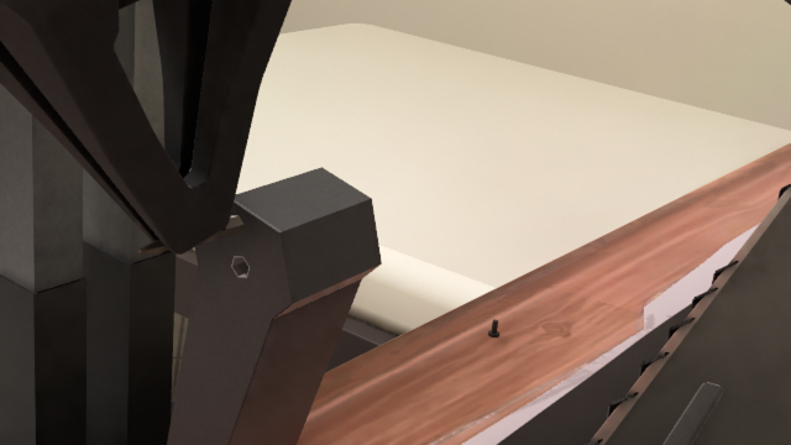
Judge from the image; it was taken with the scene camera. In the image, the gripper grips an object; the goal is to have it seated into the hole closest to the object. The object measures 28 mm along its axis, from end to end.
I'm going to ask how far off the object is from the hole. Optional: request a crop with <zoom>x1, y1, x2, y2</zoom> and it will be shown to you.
<zoom>140, 140, 320, 320</zoom>
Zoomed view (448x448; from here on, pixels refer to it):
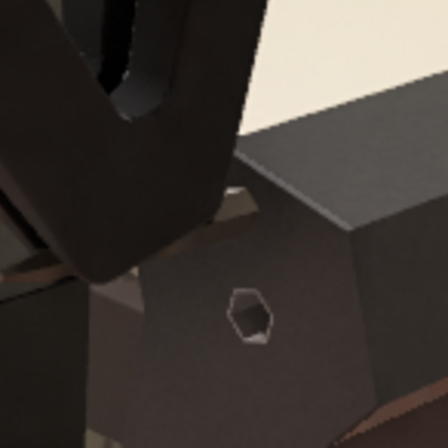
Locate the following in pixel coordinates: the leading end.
[241, 210]
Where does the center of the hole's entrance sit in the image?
[250, 315]
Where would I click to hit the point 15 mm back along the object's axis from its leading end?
[117, 244]
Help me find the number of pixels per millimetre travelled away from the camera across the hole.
7.5
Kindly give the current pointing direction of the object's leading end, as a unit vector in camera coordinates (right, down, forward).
[0.60, -0.20, 0.77]
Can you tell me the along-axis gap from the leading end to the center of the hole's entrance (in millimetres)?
3
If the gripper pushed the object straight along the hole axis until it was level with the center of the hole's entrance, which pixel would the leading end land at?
[264, 202]
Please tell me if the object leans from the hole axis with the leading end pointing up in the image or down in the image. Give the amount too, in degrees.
3° down
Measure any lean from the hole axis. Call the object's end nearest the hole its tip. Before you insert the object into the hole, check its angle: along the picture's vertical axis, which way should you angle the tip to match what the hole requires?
Up
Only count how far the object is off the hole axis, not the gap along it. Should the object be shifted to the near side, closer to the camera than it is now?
No
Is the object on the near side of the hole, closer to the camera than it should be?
Yes
